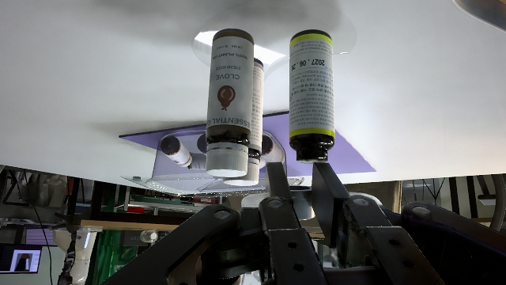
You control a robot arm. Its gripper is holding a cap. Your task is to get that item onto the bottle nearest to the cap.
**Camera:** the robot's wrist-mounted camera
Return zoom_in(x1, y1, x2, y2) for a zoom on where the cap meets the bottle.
zoom_in(230, 130, 350, 250)
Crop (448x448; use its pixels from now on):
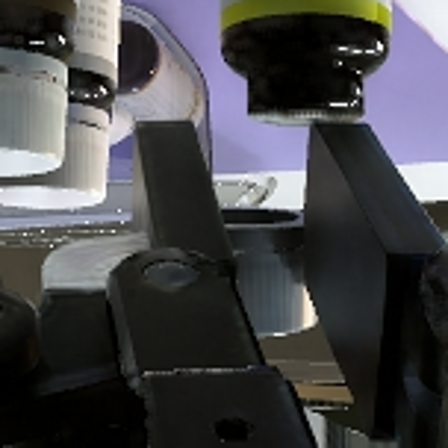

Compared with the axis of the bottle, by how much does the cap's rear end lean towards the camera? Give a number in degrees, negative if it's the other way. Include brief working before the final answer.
If it were straight, the cap would be seen about 82° from end-on
It's seen about 98° from end-on
Its rear end leans 98 - 82 = 16° further from the camera, so its leading end points nearer to the camera
=> -16

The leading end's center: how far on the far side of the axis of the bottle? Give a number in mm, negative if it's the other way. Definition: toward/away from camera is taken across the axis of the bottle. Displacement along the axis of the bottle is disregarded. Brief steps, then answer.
Leading end at (237, 215), bottle at (305, 114)
Gap along the axis ≈ 14.9 mm
Pushed straight on, it lands at (237, 105)
Its miss has a component of 9.2 px nearer to the camera
Scale that way ≈ 1.63 px/mm
Offset = 9.2 / 1.63 = 5.6 mm
=> -5.6

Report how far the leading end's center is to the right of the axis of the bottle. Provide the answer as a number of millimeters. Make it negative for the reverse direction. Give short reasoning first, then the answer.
Leading end at (237, 215), bottle at (305, 114)
Gap along the axis ≈ 14.9 mm
Pushed straight on, it lands at (237, 105)
Its miss has a component of 67.5 px to the left
Scale that way ≈ 7.41 px/mm
Offset = 67.5 / 7.41 = 9.1 mm
=> -9.1

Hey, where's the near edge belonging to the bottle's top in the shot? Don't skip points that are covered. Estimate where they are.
(306, 101)

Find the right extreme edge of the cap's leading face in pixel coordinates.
(319, 217)

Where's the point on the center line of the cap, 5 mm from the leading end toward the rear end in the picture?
(237, 253)

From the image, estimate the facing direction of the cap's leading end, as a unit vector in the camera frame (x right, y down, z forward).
[0.00, -1.00, -0.01]

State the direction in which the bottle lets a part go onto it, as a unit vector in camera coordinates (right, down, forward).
[0.03, -0.96, 0.26]
